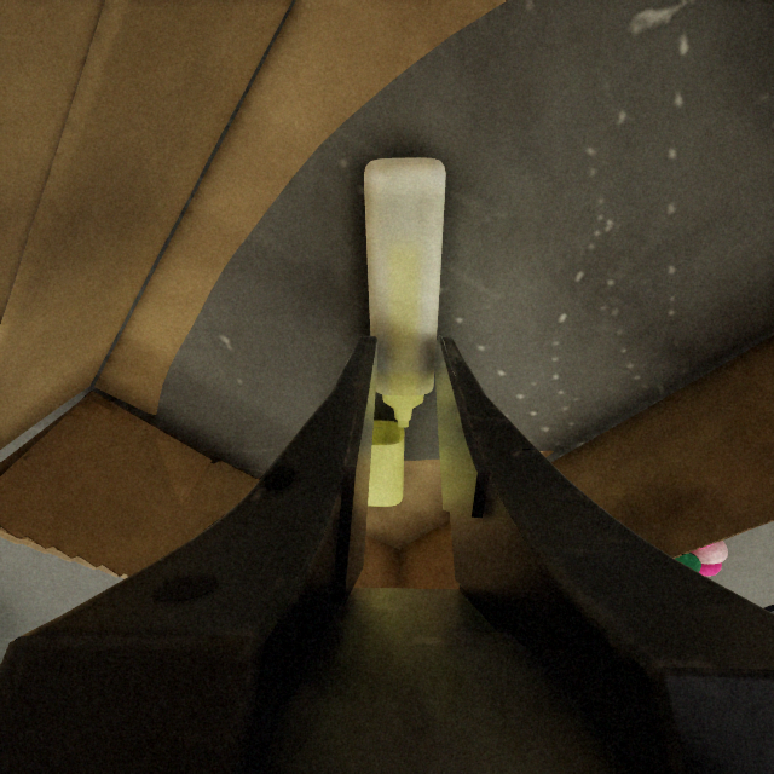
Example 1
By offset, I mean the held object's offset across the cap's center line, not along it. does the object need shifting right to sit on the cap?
no

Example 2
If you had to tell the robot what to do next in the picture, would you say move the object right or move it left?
I'd say move it left.

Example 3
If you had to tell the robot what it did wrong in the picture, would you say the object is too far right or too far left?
I'd say it's too far right.

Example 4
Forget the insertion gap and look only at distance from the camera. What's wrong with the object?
Too far from the camera.

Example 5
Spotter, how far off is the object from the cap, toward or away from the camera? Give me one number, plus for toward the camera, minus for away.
-1.3 mm
